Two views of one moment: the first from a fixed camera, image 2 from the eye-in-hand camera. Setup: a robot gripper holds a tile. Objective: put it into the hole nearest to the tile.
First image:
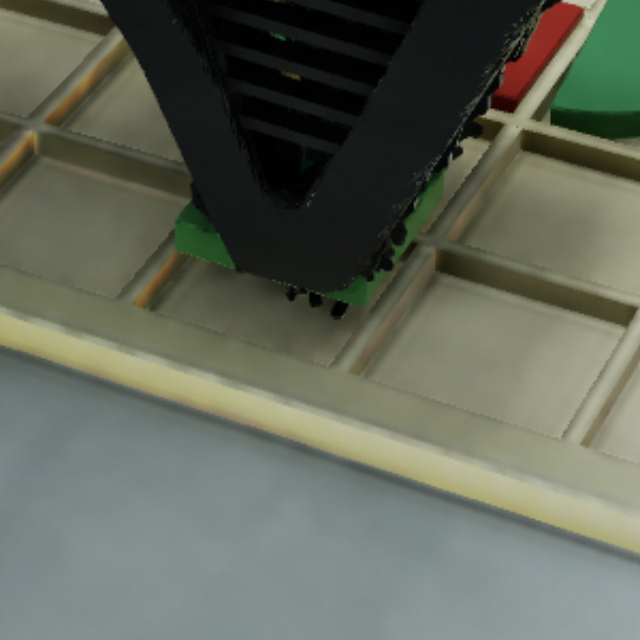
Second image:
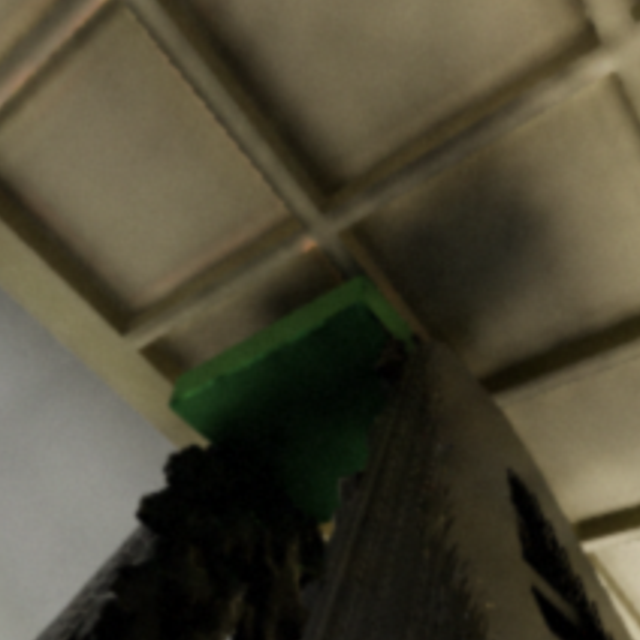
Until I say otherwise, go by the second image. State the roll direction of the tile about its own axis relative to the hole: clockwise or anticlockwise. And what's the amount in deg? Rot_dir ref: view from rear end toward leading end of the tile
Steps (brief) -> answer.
Across its leading end, its midline runs from [247, 442] to [435, 356]
Matched to the hole, that would run from [246, 441] to [437, 358]
So it's rolled about 1° anticlockwise
Answer: Anticlockwise, 1 degree
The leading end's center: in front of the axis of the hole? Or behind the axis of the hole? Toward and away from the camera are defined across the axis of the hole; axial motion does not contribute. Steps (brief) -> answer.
The second image: leading end at [333, 403], hole at [290, 380]
The first image: leading end at [310, 223], hole at [276, 273]
Let g be the gap along the axis, d the offset away from the second image's camera, and s the offset to the right in the second image
s ≈ 5.4 mm
In the second image it looks 1.5 mm out along the axis: 0.68 g + 0.73 d - 0.03 s = 1.5
In the first image it looks 6.4 mm out along the axis: 0.79 g - 0.57 d + 0.22 s = 6.4
Solving: g = 4.9 mm, d = -2.3 mm
Answer: In front
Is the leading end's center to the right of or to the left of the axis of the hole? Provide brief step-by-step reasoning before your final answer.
Leading end at [333, 403], hole at [290, 380]
Gap along the axis ≈ 4.9 mm
Pushed straight in, it lands at [337, 374]
Its miss has a component of 45.6 px to the right
Scale that way ≈ 8.43 px/mm
Offset = 45.6 / 8.43 = 5.4 mm
Answer: Right
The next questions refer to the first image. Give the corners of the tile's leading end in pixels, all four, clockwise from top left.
[260, 143], [444, 195], [364, 309], [172, 251]
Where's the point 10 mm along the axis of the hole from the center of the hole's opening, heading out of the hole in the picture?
[276, 209]
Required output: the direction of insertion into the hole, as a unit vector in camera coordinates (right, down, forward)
[0.03, 0.73, 0.68]
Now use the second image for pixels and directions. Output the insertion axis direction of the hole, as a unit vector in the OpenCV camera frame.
[0.18, -0.64, 0.74]
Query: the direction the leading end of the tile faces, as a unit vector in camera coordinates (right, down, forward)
[0.16, -0.66, 0.73]
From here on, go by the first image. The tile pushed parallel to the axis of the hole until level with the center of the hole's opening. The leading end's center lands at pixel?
[309, 254]
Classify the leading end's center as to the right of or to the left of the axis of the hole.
Right
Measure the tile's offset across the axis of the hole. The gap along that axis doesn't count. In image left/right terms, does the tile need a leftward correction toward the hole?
Yes
